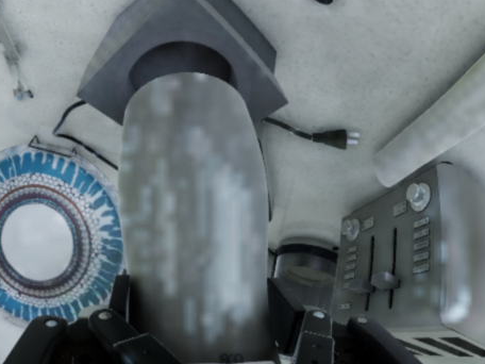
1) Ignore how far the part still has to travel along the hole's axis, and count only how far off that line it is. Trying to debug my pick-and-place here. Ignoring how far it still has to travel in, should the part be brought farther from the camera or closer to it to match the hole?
Farther
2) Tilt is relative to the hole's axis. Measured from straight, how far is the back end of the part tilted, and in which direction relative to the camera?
11°, away from the camera
